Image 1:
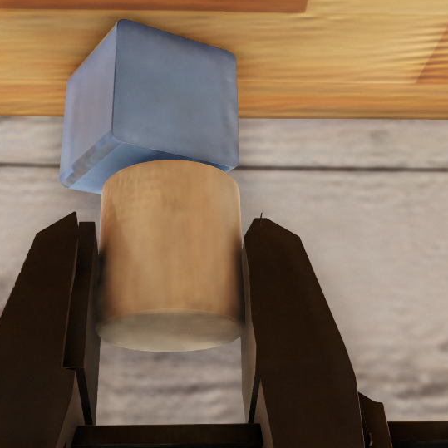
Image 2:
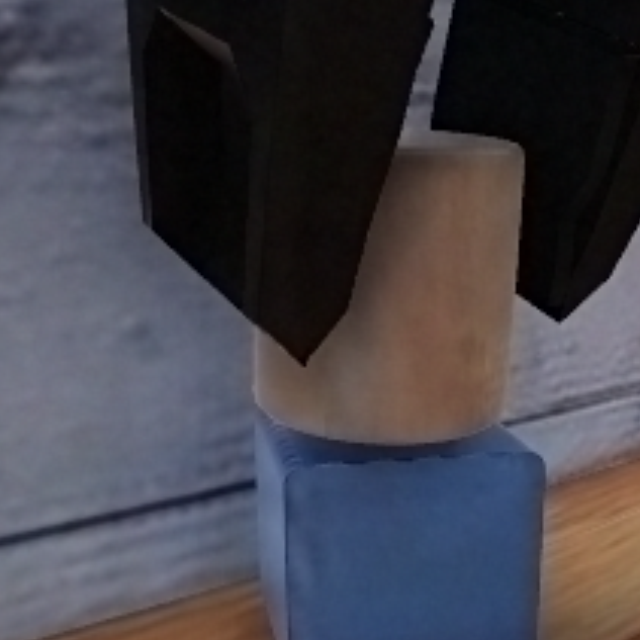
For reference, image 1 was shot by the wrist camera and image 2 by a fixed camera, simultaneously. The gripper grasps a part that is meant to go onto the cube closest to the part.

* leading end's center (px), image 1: [170, 189]
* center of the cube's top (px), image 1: [146, 178]
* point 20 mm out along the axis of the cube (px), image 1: [144, 268]
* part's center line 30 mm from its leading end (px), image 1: [170, 331]
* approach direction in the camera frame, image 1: [-0.01, -0.90, 0.43]
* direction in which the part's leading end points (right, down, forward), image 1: [-0.02, -0.86, 0.50]
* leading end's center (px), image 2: [379, 404]
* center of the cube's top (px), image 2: [389, 424]
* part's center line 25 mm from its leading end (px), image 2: [389, 186]
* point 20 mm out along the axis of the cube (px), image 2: [389, 260]
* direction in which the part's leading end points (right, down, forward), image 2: [-0.05, 0.96, 0.28]
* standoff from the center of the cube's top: 4 mm
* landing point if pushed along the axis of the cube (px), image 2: [379, 440]
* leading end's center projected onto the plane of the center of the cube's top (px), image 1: [171, 170]

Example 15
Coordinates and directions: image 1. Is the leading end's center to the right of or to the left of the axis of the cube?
right

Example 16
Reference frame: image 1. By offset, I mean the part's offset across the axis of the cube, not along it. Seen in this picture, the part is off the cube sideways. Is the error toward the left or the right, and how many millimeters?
Toward the right, 5 mm

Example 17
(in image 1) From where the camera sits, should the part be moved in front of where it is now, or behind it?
behind

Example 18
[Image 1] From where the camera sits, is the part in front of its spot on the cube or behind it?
in front

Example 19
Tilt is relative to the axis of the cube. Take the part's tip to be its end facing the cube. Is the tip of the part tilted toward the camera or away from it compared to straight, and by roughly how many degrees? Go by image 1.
Away from the camera, 4.7°
